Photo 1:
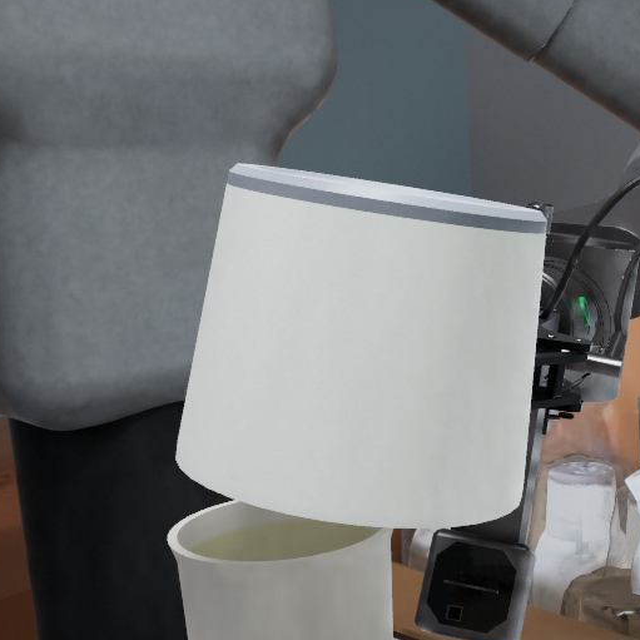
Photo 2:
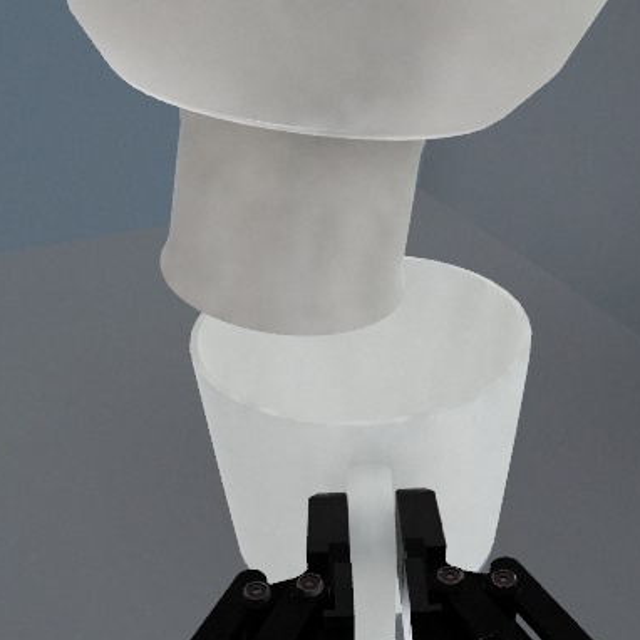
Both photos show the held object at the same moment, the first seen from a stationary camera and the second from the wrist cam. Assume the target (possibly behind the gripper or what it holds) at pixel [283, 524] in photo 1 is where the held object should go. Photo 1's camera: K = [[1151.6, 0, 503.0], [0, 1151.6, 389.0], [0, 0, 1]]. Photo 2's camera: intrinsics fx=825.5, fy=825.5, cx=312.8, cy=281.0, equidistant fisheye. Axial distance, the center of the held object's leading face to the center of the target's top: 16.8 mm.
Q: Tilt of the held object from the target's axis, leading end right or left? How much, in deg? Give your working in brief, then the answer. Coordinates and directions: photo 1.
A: Leading end at x=352, y=470
50 mm back along its center line: x=378, y=285
If it were straight, that would be at x=339, y=283
The difference has a component of 38.2 px right
At about 3.91 px/mm, that's 38.2 / 3.91 = 9.8 mm
Its rear end leans asin(9.8 / 50) = 11° that way, so its leading end points left
Answer: 11° left

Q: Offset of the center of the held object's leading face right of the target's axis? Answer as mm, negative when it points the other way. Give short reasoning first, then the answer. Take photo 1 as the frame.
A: Leading end at x=352, y=470, target at x=283, y=524
Gap along the axis ≈ 16.8 mm
Pushed straight on, it lands at x=356, y=531
Its miss has a component of 72.2 px right
Scale that way ≈ 3.73 px/mm
Offset = 72.2 / 3.73 = 19.4 mm
Answer: 19.4

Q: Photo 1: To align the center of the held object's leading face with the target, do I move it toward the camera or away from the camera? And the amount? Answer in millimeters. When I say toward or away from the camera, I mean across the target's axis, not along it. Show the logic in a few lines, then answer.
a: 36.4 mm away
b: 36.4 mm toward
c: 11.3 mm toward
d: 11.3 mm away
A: Photo 1: leading end at x=352, y=470, target at x=283, y=524
Photo 2: leading end at x=360, y=324, target at x=283, y=266
Let g be the gap along the axis, d the offset away from photo 1's camera, and s the offset to the right in photo 1
s ≈ 19.4 mm
In photo 1 it looks 12.3 mm out along the axis: 0.95 g + 0.31 d - 0.01 s = 12.3
In photo 2 it looks 22.2 mm across the axis (right is positive): -0.35 d + 0.94 s = 22.2
Solving: g = 16.8 mm, d = -11.3 mm
Answer: d
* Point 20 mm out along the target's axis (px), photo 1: x=277, y=454
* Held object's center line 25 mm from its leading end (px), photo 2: x=362, y=402
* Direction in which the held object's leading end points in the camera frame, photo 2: [-0.06, -0.90, -0.44]
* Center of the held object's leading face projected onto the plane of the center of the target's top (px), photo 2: x=370, y=269
